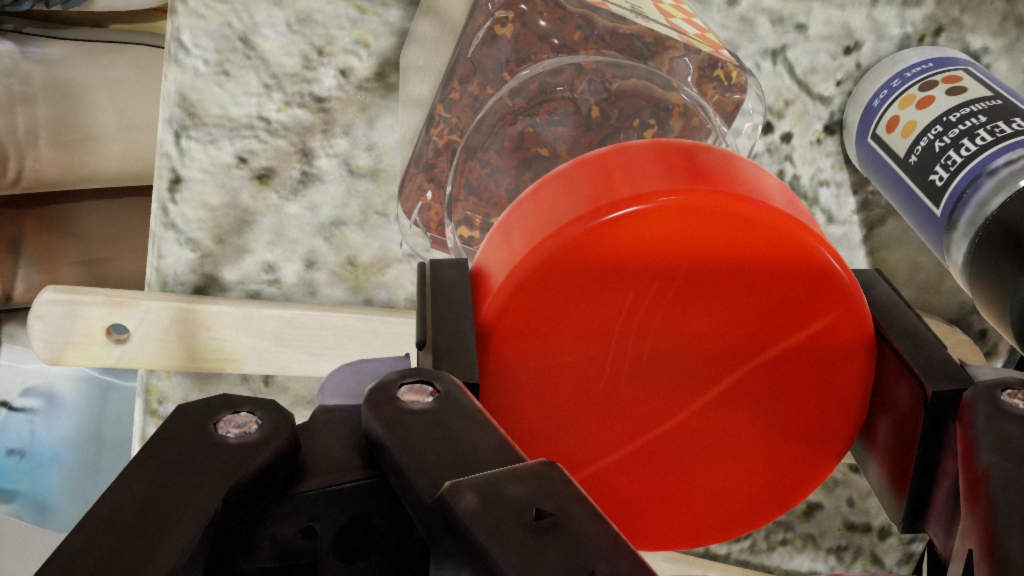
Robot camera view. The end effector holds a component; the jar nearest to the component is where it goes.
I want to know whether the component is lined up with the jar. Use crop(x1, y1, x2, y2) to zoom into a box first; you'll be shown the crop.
crop(300, 6, 870, 576)
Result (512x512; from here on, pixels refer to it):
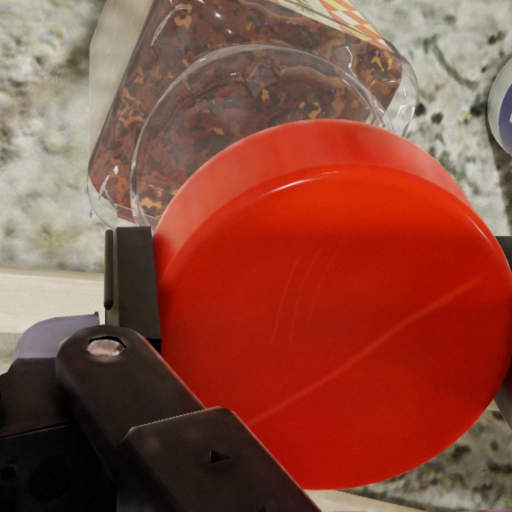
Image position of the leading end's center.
(311, 279)
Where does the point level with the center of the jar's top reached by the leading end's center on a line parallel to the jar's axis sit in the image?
(296, 235)
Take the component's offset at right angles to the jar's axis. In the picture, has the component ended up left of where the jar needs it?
No
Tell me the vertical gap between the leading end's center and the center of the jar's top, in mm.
16
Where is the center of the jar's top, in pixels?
(278, 221)
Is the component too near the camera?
No
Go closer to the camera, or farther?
Closer.
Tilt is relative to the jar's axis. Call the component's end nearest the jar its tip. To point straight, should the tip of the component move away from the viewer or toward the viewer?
toward
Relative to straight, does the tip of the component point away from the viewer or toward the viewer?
away
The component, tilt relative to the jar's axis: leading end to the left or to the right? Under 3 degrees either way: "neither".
neither
